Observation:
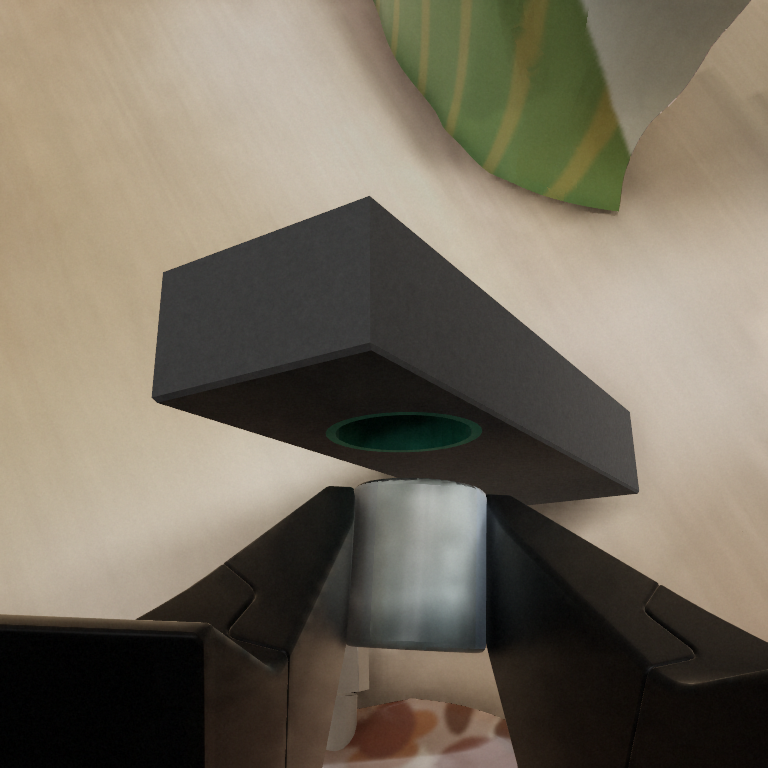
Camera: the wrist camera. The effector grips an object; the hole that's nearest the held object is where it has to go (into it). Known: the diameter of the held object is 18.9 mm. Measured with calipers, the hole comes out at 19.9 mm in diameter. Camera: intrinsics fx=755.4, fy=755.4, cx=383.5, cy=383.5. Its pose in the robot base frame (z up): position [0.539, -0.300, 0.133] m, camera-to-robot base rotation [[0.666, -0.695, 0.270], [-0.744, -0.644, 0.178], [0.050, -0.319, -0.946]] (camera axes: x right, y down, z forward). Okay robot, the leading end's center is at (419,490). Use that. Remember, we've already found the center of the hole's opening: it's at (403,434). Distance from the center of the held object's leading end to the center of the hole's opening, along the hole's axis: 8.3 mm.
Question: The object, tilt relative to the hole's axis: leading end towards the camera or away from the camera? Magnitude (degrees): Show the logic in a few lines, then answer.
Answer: If it were straight, the object would be seen about 79° from end-on
It's seen about 79° from end-on
Its rear end leans 79 - 79 = 0°
=> 0°
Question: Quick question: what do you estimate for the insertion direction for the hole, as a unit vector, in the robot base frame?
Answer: [0.74, 0.68, 0.00]
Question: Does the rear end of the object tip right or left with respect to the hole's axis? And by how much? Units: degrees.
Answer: 3° left
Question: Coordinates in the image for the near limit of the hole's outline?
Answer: (402,415)
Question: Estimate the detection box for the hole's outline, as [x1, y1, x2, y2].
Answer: [335, 415, 471, 450]
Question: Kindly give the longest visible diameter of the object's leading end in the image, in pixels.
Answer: 133
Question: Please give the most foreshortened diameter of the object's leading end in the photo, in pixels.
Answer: 26
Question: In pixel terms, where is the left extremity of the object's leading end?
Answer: (353,487)
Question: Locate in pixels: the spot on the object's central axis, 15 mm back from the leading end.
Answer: (415,599)
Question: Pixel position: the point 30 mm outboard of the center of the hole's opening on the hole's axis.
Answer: (408,651)
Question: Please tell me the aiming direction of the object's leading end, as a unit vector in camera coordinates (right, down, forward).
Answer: [0.05, -0.95, 0.32]
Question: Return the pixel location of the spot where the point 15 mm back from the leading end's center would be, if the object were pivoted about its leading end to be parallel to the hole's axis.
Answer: (422,599)
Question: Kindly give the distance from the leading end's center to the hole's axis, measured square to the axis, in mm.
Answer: 2.1
